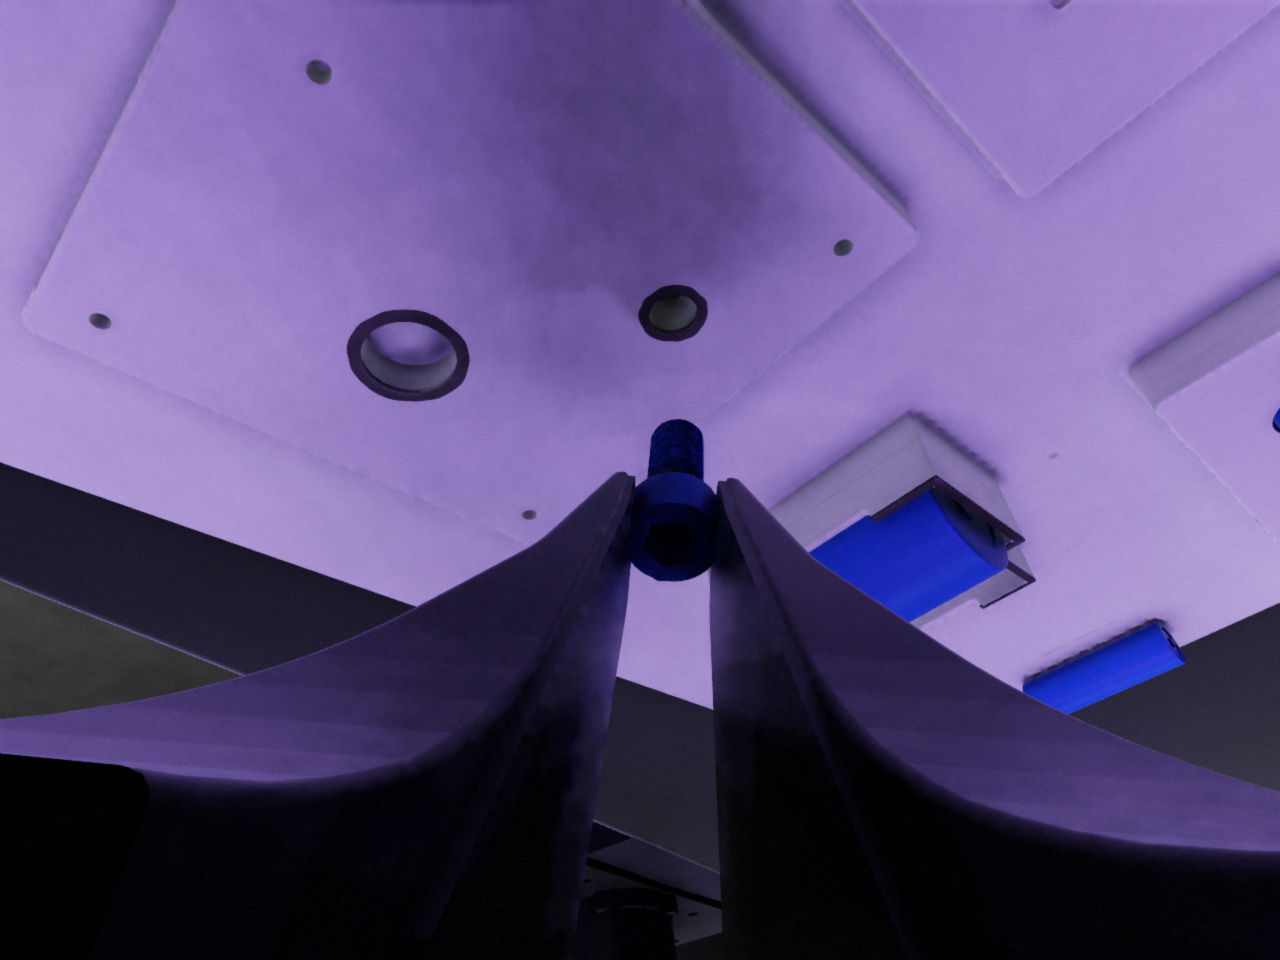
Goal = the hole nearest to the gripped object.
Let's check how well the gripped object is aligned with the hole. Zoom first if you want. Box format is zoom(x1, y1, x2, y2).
zoom(420, 270, 880, 730)
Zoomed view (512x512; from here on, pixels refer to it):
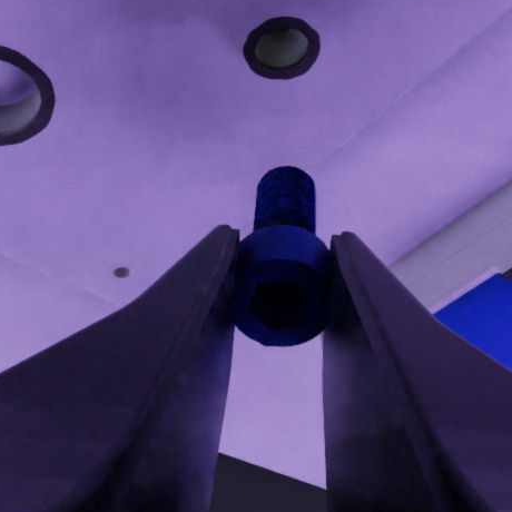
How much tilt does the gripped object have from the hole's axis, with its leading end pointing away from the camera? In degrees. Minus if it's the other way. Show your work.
If it were straight, the gripped object would be seen about 47° from end-on
It's seen about 29° from end-on
Its back end leans 47 - 29 = 18° towards the camera, so its leading end points away from the camera
Answer: 18
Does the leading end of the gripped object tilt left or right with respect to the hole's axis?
Right
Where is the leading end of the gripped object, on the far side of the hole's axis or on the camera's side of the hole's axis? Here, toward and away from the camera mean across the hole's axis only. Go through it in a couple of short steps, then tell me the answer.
Leading end at (286, 189), hole at (282, 49)
Gap along the axis ≈ 31.8 mm
Pushed straight in, it lands at (260, 49)
Its miss has a component of 4.1 px towards the camera
Scale that way ≈ 4.82 px/mm
Offset = 4.1 / 4.82 = 0.9 mm
Answer: Camera's side
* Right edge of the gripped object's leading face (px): (315, 185)
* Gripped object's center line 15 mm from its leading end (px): (283, 245)
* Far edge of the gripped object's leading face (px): (290, 215)
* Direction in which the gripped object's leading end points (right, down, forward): [0.06, -0.52, 0.85]
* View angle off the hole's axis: 39 degrees
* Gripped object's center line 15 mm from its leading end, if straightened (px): (301, 271)
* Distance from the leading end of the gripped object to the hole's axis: 3.6 mm
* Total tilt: 20 degrees
